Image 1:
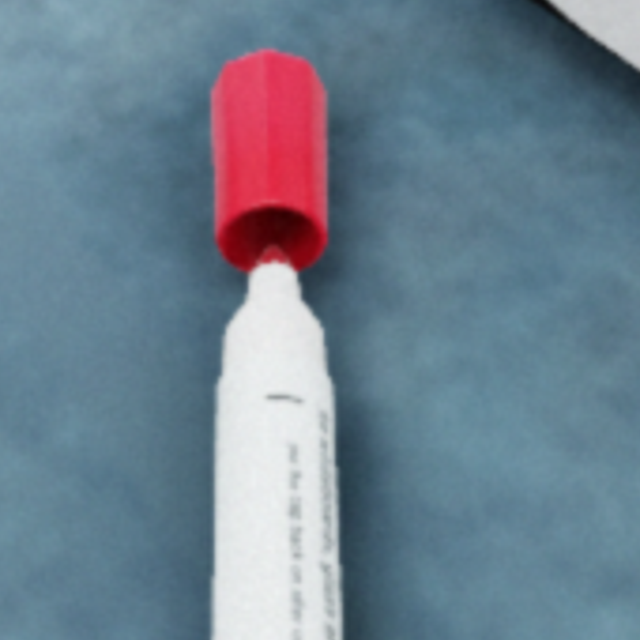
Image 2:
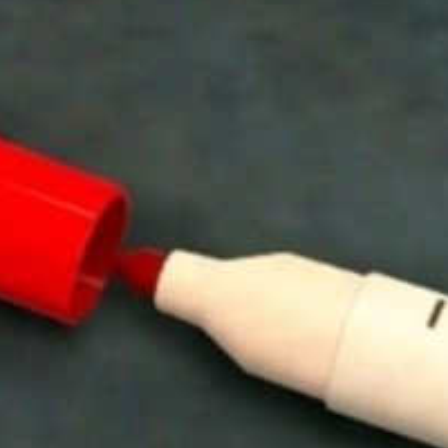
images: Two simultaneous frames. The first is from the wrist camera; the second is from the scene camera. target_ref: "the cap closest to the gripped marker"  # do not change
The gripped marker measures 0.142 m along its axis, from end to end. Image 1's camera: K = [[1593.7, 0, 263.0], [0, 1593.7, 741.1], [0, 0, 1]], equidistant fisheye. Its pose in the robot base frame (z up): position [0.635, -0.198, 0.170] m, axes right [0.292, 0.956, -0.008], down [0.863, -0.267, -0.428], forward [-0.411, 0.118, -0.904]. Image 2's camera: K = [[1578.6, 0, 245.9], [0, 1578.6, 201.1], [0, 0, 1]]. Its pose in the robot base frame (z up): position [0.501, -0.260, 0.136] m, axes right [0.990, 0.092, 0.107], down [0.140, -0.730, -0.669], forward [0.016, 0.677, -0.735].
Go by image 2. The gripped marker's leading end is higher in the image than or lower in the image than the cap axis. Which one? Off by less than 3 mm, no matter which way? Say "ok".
ok
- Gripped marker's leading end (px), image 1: (273,249)
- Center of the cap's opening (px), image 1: (271,240)
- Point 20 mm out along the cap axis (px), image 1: (274,351)
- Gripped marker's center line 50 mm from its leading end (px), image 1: (276,539)
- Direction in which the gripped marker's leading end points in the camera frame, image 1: [0.00, -0.87, 0.49]
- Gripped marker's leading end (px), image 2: (115,261)
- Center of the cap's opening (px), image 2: (99,257)
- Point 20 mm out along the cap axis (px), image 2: (276,324)
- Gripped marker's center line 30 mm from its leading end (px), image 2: (386,352)
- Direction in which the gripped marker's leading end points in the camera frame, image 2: [-0.93, -0.29, 0.23]
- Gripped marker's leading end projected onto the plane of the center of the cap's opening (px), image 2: (100,256)
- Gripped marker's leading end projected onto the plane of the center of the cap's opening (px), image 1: (273,240)
